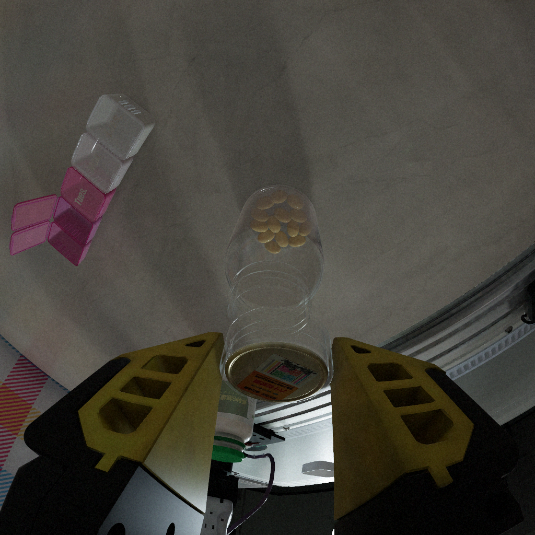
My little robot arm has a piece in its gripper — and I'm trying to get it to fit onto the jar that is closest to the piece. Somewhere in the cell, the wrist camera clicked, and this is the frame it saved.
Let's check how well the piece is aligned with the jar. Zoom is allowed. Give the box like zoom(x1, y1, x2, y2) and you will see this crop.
zoom(200, 240, 380, 420)
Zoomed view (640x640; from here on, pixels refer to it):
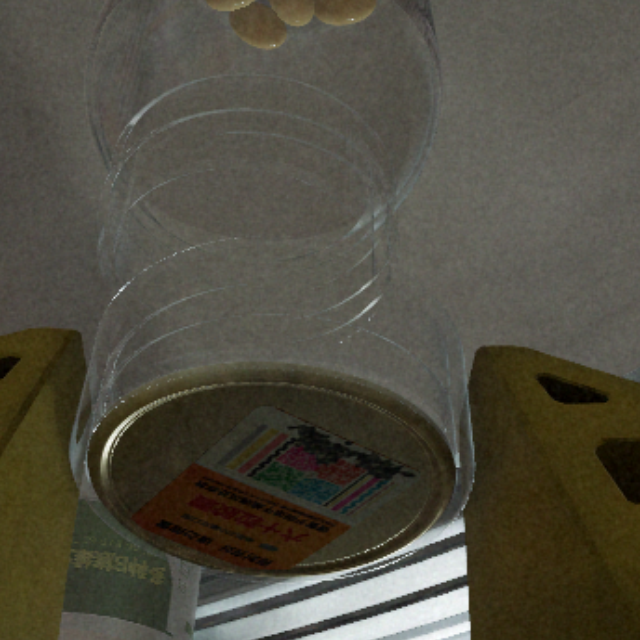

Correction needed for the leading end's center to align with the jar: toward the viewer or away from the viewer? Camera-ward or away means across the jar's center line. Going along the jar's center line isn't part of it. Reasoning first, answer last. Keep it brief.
Leading end at (278, 373), jar at (243, 271)
Gap along the axis ≈ 12.1 mm
Pushed straight on, it lands at (283, 291)
Its miss has a component of 16.0 px away from the viewer
Scale that way ≈ 6.1 px/mm
Offset = 16.0 / 6.1 = 2.6 mm
Answer: Toward

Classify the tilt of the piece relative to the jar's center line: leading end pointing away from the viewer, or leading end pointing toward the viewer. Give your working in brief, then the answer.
Leading end at (278, 373)
10 mm back along its center line: (272, 448)
If it were straight, that would be at (272, 451)
The difference has a component of 2.9 px toward the viewer
At about 5.59 px/mm, that's 2.9 / 5.59 = 0.5 mm
Its tail end leans asin(0.5 / 10) = 3° that way, so its leading end points away from the viewer
Answer: Away
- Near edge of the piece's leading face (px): (293, 234)
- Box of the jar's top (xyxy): [96, 156, 391, 364]
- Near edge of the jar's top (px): (250, 155)
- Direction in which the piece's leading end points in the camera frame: [0.08, -0.53, 0.84]
